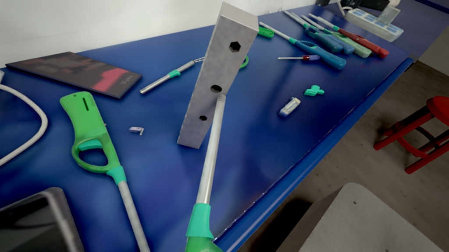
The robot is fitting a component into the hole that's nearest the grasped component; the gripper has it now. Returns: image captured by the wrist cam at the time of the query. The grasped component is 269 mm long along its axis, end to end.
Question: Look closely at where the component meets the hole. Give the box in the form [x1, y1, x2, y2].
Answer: [170, 40, 270, 140]
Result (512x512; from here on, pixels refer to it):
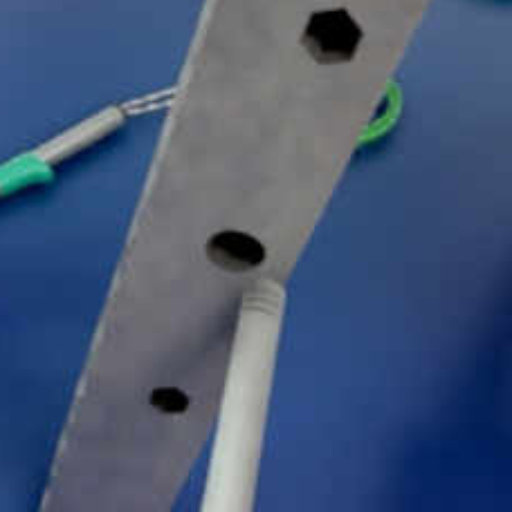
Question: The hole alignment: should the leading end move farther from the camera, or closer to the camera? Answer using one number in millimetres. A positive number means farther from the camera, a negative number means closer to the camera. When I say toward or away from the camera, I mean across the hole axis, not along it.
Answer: -6.0
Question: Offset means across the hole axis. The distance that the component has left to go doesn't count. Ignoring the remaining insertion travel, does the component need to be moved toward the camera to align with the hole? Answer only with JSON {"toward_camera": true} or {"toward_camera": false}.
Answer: {"toward_camera": true}
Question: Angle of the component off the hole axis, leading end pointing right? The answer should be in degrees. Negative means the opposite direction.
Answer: 1
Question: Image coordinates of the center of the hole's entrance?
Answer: [236, 251]
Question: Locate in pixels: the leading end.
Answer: [265, 288]
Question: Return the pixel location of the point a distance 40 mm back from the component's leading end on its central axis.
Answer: [244, 445]
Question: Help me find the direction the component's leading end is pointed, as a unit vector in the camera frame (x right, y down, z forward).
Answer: [0.09, -0.78, 0.62]
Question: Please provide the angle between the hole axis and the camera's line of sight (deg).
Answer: 40°
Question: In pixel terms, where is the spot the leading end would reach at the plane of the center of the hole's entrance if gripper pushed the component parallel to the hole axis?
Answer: [267, 279]
